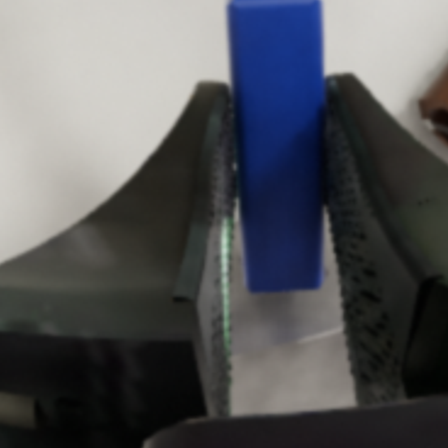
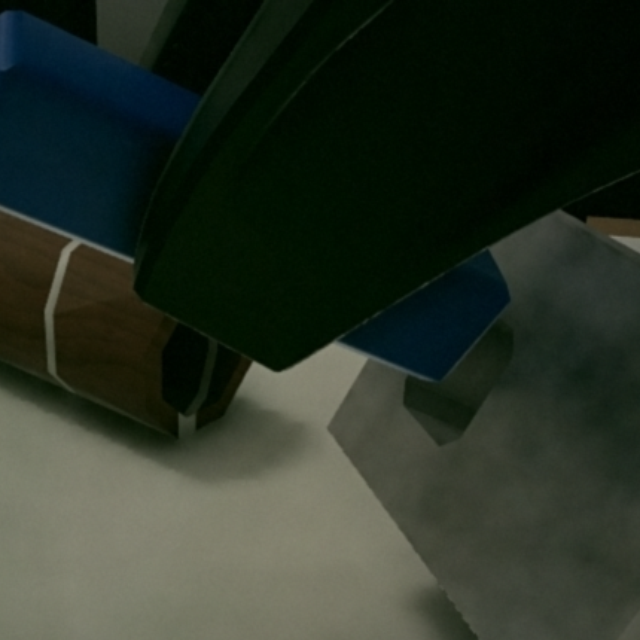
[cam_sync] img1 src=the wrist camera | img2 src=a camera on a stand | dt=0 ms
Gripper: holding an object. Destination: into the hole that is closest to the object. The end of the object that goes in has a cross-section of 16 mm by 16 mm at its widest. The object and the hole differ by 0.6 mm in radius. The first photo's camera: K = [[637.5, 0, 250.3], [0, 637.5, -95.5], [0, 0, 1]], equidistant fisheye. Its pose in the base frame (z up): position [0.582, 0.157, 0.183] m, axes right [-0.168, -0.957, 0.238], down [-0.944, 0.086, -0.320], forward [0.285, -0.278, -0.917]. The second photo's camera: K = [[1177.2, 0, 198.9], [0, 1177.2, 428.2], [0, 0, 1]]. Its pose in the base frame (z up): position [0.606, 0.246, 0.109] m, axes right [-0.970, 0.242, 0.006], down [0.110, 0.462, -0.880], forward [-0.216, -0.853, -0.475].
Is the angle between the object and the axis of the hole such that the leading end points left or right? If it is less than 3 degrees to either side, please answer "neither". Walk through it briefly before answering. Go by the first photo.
Leading end at (282, 274)
50 mm back along its center line: (275, 62)
If it were straight, that would be at (279, 64)
The difference has a component of 3.8 px left
At about 5.74 px/mm, that's 3.8 / 5.74 = 0.7 mm
Its back end leans asin(0.7 / 50) = 1° that way, so its leading end points right
Answer: neither

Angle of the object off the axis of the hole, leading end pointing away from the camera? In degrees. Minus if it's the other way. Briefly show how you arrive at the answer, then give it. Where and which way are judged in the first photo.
If it were straight, the object would be seen about 46° from end-on
It's seen about 47° from end-on
Its back end leans 47 - 46 = 1° away from the camera, so its leading end points toward the camera
Answer: -1

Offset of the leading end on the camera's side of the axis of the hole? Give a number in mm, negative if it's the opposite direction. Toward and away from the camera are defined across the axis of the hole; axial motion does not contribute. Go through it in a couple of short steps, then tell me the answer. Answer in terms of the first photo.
The first photo: leading end at (282, 274), hole at (283, 266)
The second photo: leading end at (466, 311), hole at (455, 369)
Let g be the gap along the axis, d the offset away from the first photo's camera, and s the offset to the right in the first photo
s ≈ -0.1 mm
In the first photo it looks -1.8 mm out along the axis: 0.73 g + 0.68 d = -1.8
In the second photo it looks -6.9 mm across the axis (down is positive): 0.86 d - 0.51 s = -6.9
Solving: g = 5.1 mm, d = -8.1 mm
Answer: 8.1

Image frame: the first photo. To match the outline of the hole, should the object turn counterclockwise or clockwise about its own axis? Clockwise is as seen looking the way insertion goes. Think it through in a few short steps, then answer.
Across its leading end, its midline runs from (249, 276) to (316, 271)
Matched to the hole, that would run from (250, 282) to (314, 266)
So it's rolled about 16° clockwise
Answer: Counterclockwise
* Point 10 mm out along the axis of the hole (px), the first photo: (282, 233)
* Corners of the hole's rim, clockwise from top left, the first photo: (235, 251), (305, 235), (334, 280), (257, 300)
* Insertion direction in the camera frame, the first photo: [0.04, 0.98, 0.18]
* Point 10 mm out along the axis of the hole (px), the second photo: (394, 342)
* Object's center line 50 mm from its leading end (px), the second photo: (101, 151)
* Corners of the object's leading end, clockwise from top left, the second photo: (485, 236), (521, 303), (447, 388), (417, 318)
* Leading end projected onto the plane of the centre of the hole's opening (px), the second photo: (497, 326)
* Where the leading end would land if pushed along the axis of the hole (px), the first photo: (283, 290)

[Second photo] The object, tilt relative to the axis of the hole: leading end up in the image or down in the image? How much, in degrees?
Up, 1 degree
